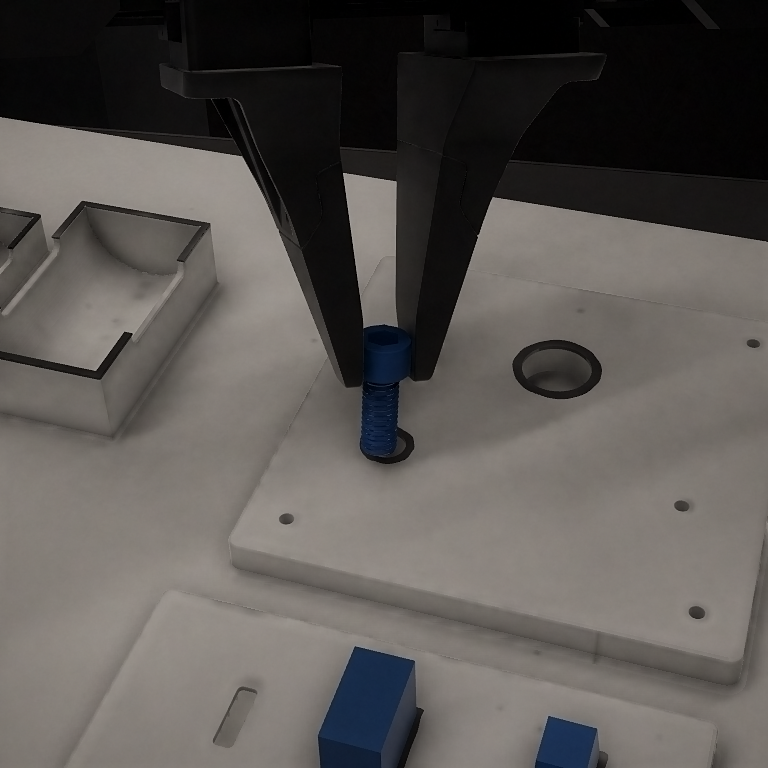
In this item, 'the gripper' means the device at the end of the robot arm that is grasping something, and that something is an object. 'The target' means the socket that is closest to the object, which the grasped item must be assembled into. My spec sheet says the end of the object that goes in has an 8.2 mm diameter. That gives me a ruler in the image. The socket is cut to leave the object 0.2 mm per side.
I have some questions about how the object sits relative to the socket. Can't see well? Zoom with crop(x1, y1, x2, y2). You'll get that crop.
crop(300, 350, 480, 530)
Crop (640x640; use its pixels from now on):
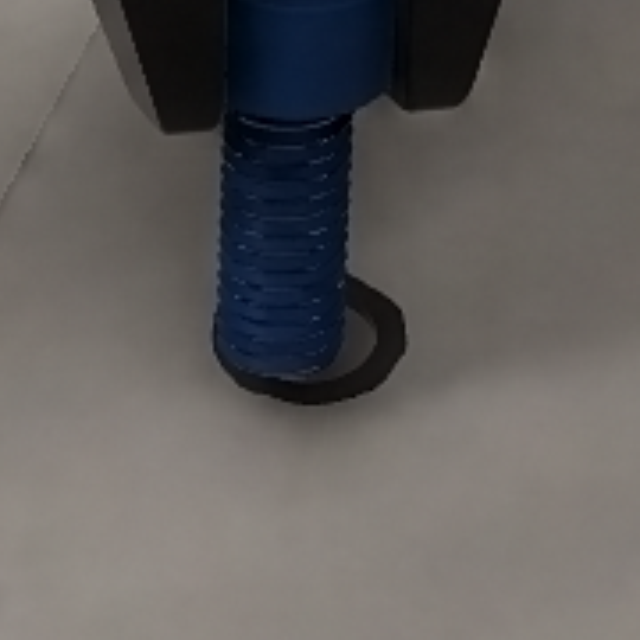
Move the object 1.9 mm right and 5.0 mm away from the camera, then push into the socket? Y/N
No. Swing the object's upper end 4° left and 11° toward the camera, pivoting on its lower end. Then make that move, and guide it straight in.
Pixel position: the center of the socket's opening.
x=309, y=335
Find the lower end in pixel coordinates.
x=279, y=348
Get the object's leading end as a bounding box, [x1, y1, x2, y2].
[215, 313, 343, 382]
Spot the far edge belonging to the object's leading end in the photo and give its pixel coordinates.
x=278, y=313
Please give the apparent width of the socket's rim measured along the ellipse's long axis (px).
134 px
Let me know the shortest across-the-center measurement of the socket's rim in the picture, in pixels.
92 px
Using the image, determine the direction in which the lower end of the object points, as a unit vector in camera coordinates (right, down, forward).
[-0.04, 0.86, 0.50]
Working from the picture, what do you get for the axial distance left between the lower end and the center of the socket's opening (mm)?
3.7 mm
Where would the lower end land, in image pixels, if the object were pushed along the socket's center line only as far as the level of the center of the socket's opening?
x=281, y=389
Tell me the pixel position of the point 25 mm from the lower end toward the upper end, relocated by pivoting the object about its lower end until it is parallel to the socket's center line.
x=269, y=53
